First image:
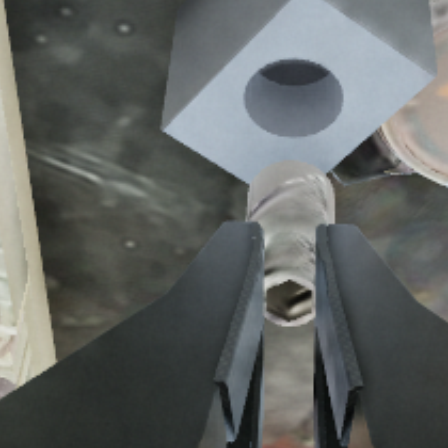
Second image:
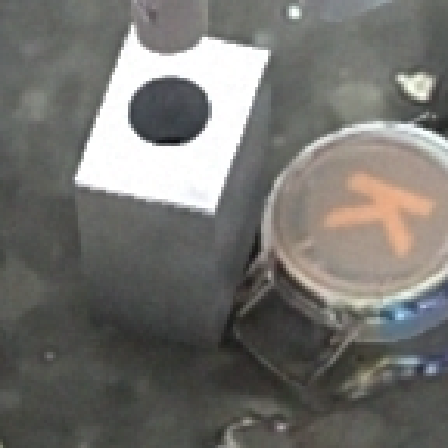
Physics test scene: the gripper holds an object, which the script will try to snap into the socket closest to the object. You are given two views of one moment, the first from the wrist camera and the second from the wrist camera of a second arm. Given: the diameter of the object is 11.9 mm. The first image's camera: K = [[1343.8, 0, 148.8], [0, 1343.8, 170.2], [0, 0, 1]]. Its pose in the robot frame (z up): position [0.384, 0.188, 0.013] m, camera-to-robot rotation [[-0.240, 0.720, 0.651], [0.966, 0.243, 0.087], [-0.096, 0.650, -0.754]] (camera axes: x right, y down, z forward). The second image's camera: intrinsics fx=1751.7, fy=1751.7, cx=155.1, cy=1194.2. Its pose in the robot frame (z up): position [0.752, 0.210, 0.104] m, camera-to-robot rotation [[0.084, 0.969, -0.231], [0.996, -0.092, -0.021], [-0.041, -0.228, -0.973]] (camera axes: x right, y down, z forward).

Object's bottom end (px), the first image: (291,195)
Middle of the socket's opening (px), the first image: (293,99)
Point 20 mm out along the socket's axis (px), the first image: (291,187)
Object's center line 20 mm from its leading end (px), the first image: (289,278)
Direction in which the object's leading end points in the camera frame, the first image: [0.10, -0.51, 0.85]
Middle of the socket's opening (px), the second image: (169,111)
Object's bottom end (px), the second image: (172,31)
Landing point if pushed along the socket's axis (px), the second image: (175,124)
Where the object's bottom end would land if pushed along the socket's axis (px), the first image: (292,114)
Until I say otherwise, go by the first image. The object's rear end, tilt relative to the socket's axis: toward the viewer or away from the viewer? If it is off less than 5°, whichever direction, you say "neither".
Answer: Toward
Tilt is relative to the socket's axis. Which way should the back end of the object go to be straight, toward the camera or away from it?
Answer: Away from the camera, by 10°.
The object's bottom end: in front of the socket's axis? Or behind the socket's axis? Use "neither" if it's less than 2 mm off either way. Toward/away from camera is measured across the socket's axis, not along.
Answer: Behind
